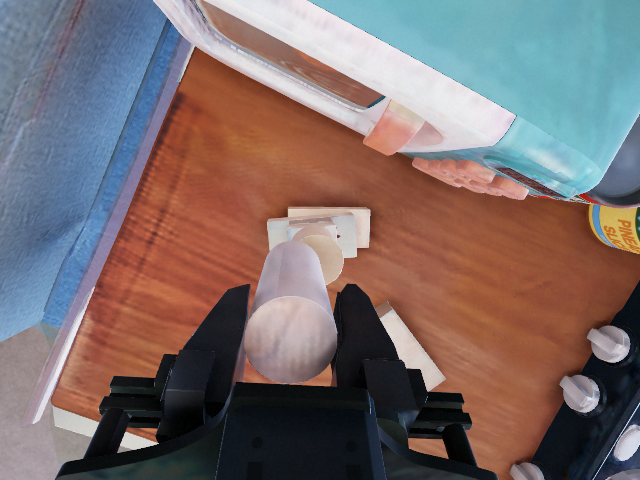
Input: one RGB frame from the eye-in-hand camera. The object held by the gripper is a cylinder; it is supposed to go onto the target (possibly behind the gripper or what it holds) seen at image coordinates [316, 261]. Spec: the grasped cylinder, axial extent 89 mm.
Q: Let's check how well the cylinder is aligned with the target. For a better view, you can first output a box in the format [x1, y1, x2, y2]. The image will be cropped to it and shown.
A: [210, 200, 390, 380]
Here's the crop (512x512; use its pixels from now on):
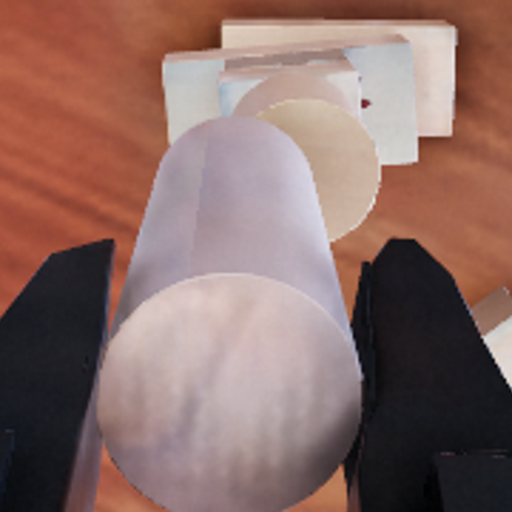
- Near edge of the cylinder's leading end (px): (221, 116)
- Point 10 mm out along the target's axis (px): (308, 188)

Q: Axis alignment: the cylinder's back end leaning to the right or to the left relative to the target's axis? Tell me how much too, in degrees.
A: Left, 1°
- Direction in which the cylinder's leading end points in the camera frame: [-0.06, -0.19, 0.98]
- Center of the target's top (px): (304, 174)

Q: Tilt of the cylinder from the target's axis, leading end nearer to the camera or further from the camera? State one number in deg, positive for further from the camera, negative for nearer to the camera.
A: 1

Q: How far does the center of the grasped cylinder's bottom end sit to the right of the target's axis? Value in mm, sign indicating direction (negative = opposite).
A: -13.6
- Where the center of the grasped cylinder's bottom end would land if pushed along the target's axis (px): (234, 187)
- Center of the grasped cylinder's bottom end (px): (234, 192)
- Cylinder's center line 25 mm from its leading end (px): (233, 232)
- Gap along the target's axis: 3.5 mm
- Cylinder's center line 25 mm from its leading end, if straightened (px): (236, 233)
